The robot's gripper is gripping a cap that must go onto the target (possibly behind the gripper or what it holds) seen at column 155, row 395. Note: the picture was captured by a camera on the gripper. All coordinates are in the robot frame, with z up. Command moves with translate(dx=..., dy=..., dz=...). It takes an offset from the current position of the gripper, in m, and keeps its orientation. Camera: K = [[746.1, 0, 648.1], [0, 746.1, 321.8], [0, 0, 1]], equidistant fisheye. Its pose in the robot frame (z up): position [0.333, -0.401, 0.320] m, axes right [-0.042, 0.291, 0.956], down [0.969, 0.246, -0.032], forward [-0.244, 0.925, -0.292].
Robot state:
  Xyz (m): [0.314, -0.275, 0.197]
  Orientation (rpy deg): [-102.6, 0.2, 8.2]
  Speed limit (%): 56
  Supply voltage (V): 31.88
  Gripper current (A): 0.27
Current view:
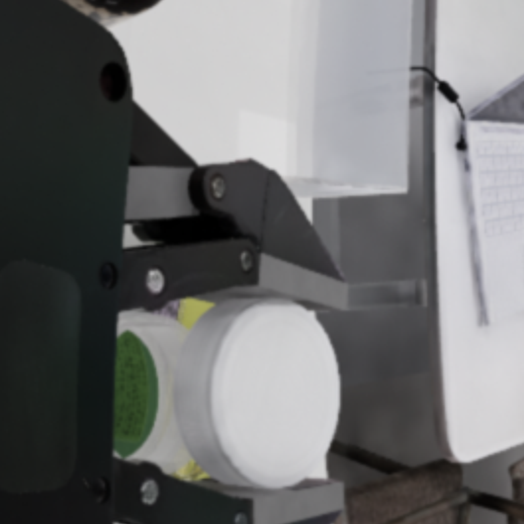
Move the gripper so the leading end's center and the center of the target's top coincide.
translate(dx=0.003, dy=-0.010, dz=-0.018)
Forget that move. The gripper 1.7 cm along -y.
translate(dx=0.000, dy=-0.017, dz=0.000)
